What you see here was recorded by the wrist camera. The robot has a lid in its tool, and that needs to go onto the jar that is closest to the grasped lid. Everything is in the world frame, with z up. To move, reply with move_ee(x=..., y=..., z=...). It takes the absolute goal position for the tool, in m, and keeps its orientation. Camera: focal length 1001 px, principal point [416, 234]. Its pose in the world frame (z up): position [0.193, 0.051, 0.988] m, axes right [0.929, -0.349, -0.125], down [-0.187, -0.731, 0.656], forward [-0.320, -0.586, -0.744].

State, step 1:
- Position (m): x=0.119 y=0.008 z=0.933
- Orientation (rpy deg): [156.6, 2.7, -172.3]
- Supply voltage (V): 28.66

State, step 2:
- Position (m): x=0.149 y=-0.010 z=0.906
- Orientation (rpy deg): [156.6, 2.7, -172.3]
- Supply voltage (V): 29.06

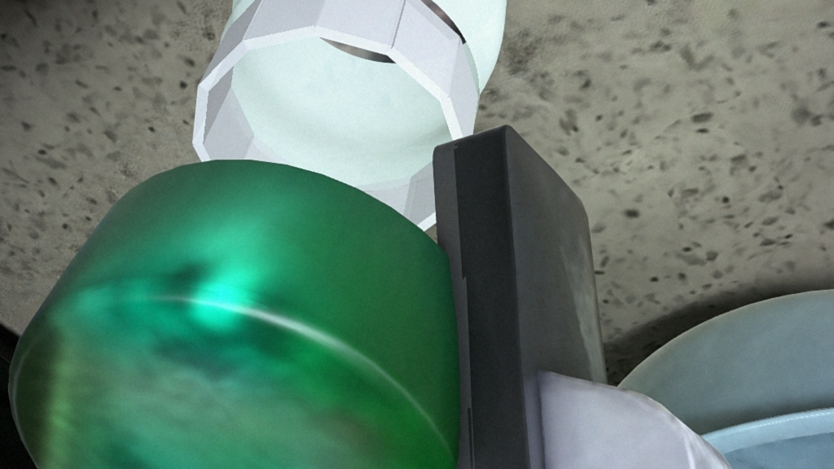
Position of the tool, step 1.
x=0.119 y=0.008 z=0.933
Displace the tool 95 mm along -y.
move_ee(x=0.149, y=-0.105, z=0.906)
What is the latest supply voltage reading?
29.06 V
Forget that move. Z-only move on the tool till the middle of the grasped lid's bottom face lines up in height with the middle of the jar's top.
move_ee(x=0.149, y=-0.010, z=0.870)
